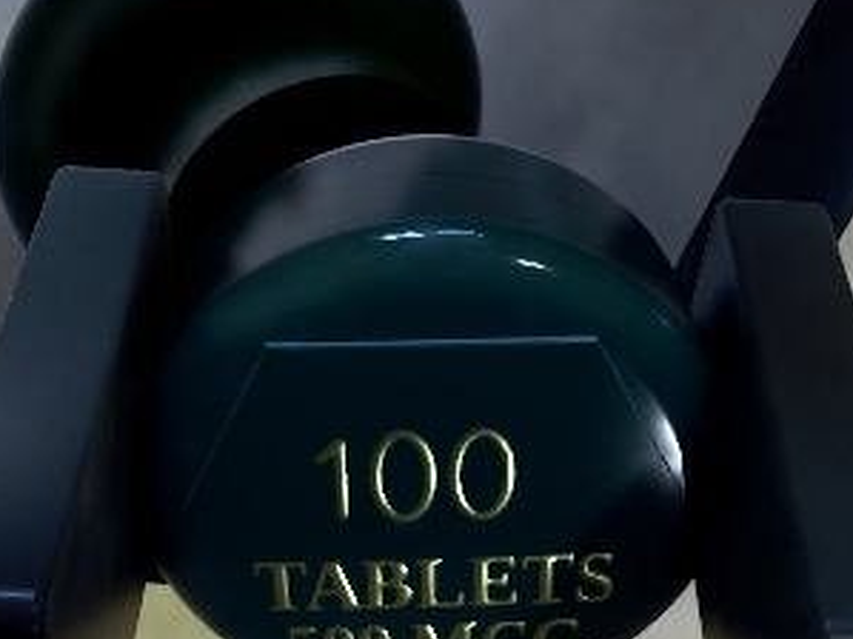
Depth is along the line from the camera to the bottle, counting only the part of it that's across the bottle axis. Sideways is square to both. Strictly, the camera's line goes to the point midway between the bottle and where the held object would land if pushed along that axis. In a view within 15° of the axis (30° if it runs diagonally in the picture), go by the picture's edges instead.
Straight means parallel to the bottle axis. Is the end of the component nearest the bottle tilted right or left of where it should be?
right
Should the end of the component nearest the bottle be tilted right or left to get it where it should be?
left
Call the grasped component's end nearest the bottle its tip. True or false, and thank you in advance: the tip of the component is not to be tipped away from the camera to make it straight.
True
